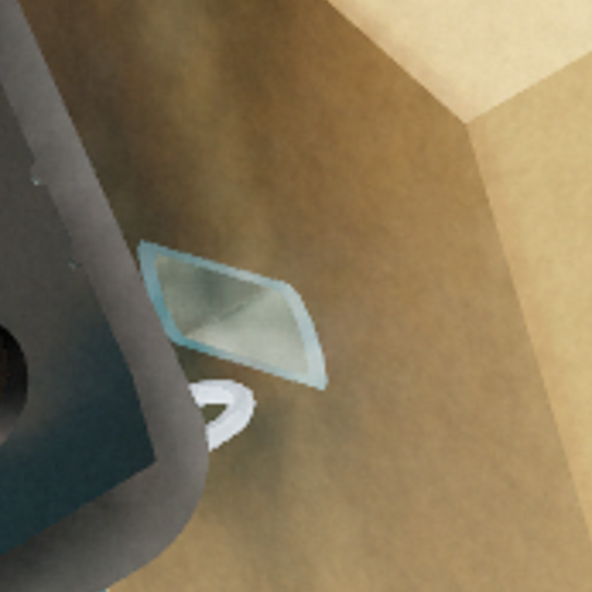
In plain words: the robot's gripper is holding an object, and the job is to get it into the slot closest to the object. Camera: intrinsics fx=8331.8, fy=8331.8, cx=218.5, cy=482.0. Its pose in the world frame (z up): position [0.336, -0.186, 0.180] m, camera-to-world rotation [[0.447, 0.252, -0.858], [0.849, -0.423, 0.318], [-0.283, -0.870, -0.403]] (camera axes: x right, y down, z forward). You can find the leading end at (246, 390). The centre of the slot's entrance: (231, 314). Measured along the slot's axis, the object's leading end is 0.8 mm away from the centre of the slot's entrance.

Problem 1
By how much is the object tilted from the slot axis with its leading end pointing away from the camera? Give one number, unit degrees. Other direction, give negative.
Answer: -10

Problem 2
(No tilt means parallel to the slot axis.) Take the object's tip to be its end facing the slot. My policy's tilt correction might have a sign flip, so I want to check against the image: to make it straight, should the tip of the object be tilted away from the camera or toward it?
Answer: The tip should be tilted away from the camera.

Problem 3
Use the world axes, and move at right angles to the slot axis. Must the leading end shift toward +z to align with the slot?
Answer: yes

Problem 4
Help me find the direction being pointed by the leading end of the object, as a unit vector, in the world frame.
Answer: [0.04, 1.00, 0.01]

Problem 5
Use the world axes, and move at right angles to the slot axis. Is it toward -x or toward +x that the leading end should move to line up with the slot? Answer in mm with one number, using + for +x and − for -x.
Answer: -0.6

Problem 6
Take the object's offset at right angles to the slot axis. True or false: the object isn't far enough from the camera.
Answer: False

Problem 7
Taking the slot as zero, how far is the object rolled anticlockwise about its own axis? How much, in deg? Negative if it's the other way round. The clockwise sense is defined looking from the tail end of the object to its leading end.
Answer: 5

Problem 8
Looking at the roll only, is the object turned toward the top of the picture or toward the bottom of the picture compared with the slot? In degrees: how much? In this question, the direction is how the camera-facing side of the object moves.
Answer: 5° up

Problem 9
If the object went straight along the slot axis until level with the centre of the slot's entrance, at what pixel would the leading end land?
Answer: (260, 382)

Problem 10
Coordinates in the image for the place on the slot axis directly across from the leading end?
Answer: (217, 322)

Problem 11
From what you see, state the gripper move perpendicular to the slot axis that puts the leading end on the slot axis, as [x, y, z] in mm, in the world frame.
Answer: [-0.6, -0.1, 3.2]

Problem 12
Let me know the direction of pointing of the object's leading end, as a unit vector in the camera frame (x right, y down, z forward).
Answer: [0.86, -0.43, 0.28]

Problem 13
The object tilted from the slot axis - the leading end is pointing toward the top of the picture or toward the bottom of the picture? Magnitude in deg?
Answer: 4° down

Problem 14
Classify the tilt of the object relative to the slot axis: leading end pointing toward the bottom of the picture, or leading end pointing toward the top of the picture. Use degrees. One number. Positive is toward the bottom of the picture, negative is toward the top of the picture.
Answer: 4

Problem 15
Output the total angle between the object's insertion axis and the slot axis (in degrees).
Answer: 11
